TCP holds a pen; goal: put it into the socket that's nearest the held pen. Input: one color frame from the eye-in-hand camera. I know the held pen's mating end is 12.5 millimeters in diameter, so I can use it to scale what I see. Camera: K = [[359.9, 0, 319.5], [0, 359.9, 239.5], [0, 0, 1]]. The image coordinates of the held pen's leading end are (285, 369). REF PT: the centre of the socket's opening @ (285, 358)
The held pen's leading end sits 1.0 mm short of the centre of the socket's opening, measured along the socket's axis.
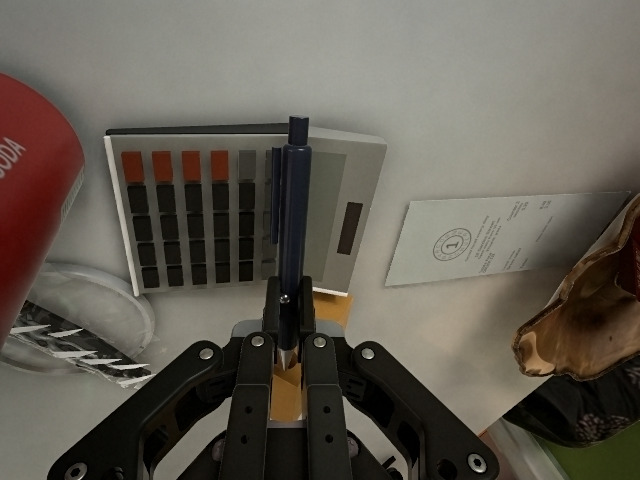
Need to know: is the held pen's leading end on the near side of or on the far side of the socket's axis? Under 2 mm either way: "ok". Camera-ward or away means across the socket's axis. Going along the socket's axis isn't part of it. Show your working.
Leading end at (285, 369), socket at (285, 358)
Gap along the axis ≈ 1.0 mm
Pushed straight in, it lands at (285, 370)
Its miss has a component of 12.2 px to the near side
Scale that way ≈ 1.54 px/mm
Offset = 12.2 / 1.54 = 7.9 mm
So: near side

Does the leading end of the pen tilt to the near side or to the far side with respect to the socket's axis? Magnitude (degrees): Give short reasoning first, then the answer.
If it were straight, the pen would be seen about 32° from end-on
It's seen about 44° from end-on
Its tail end leans 44 - 32 = 12° to the far side, so its leading end points to the near side
So: 12° to the near side
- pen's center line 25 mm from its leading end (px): (287, 335)
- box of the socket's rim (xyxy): [272, 348, 297, 369]
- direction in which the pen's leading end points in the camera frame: [-0.08, 0.89, 0.44]
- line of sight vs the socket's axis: 34°
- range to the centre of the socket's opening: 22.3 cm
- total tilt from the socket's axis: 11°
